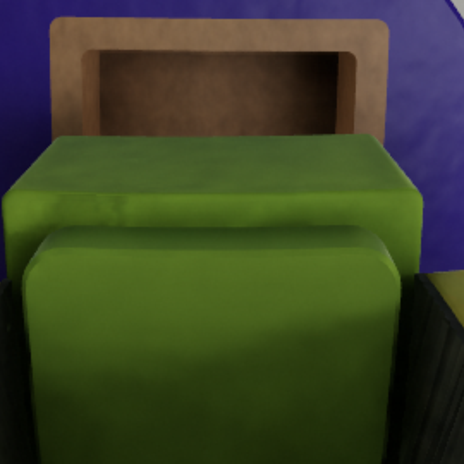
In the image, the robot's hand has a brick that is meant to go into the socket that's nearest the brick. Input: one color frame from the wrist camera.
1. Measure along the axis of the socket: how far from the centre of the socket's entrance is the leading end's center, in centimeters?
2.08 cm
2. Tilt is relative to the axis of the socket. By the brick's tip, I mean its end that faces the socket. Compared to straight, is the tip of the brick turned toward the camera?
No
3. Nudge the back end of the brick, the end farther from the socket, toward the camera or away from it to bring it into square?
Away from it
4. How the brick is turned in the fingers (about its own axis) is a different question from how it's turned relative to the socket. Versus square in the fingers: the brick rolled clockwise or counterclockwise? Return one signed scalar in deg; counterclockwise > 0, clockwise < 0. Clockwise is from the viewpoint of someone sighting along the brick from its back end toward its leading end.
-1
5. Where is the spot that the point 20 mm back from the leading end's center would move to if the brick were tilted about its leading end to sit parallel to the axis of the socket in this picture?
[213, 398]
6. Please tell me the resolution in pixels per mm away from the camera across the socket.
7.5
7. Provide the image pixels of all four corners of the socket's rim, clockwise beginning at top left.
[81, 48], [357, 51], [342, 299], [87, 296]
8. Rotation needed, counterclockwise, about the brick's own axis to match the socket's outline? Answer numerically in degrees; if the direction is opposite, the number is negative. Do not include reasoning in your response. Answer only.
-1
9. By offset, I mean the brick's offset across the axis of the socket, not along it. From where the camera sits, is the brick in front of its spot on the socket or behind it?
behind
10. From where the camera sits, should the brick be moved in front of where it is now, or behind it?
in front
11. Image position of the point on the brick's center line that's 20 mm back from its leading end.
[211, 386]
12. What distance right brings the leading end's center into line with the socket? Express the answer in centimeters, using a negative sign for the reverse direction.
0.01
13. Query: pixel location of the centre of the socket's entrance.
[217, 182]
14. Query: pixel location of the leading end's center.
[215, 286]
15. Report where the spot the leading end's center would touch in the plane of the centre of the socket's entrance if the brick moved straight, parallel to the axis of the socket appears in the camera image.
[216, 212]
